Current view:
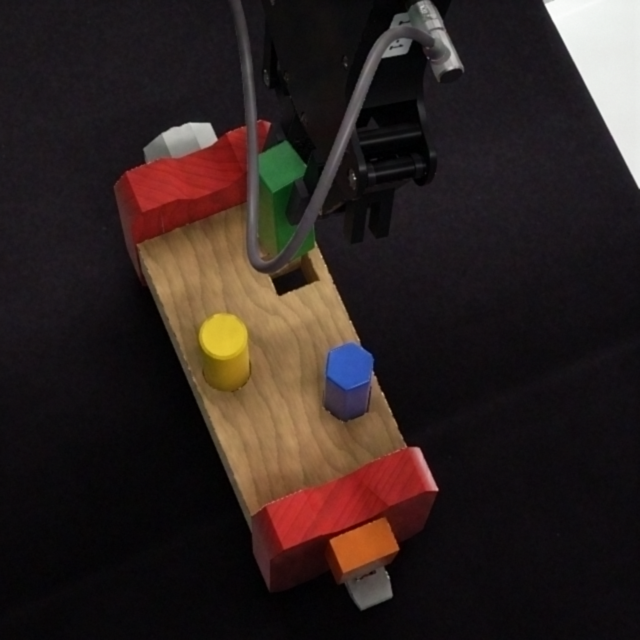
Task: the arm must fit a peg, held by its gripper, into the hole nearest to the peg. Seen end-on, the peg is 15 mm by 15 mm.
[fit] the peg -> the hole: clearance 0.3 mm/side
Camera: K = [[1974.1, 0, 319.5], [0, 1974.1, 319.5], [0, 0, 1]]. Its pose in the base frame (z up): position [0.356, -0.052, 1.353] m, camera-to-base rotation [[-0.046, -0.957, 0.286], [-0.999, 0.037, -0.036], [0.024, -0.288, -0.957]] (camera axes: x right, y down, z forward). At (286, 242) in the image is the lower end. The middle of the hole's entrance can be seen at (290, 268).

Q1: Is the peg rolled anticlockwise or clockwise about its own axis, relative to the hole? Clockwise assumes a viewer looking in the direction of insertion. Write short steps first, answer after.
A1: Across its lower end, its midline runs from (268, 253) to (305, 232)
Matched to the hole, that would run from (266, 250) to (306, 235)
So it's rolled about 10° anticlockwise
Final answer: anticlockwise

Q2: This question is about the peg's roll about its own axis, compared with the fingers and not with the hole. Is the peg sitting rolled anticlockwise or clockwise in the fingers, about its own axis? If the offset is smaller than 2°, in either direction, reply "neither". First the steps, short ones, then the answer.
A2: Across its lower end, its midline runs from (268, 253) to (305, 232)
Square in the fingers, that would run from (266, 249) to (307, 235)
So it's rolled about 13° anticlockwise
Final answer: anticlockwise

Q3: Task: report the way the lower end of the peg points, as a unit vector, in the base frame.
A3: [-0.15, -0.05, -0.99]

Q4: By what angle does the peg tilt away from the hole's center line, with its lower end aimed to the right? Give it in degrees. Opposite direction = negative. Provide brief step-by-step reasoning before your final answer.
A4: Lower end at (286, 242)
50 mm back along its center line: (279, 171)
If it were straight, that would be at (288, 192)
The difference has a component of 8.9 px to the left
At about 3.1 px/mm, that's 8.9 / 3.1 = 2.9 mm
Its top leans asin(2.9 / 50) = 3° that way, so its lower end points to the right
Final answer: 3

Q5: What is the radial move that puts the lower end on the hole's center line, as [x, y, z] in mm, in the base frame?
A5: [-7.3, -0.8, 0.0]

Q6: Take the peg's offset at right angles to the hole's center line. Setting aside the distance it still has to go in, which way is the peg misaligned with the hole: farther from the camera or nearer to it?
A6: Farther

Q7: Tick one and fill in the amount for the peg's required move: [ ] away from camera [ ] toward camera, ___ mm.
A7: Toward camera, 7.3 mm

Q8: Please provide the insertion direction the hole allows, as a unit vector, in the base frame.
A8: [0.00, 0.00, -1.00]

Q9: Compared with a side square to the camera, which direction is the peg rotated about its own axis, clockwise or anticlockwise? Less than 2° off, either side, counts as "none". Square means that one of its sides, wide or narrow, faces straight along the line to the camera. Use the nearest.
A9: anticlockwise

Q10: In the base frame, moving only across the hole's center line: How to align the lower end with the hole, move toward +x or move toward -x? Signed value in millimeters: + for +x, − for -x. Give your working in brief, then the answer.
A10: Move to the right ≈ 1.3 mm, along [-0.07, -1.00, 0.00]
Move further from the camera ≈ -7.3 mm, along [1.00, -0.07, 0.00]
x: 1.3 × -0.07 + -7.3 × 1.0 = -7.4 mm
Final answer: -7.4

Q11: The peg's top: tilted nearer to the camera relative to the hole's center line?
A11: no

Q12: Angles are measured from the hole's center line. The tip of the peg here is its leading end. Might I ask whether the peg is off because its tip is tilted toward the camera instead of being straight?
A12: Yes
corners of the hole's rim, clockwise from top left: (260, 257), (302, 240), (319, 280), (278, 296)
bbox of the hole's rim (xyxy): [260, 240, 319, 296]
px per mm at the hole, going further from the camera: 2.7
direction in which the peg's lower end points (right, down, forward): [0.03, 0.42, 0.91]
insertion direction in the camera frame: [-0.02, 0.29, 0.96]
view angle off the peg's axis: 27°
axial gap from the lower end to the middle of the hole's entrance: 6.4 mm
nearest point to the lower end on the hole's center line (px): (290, 262)
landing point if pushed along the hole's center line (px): (286, 248)
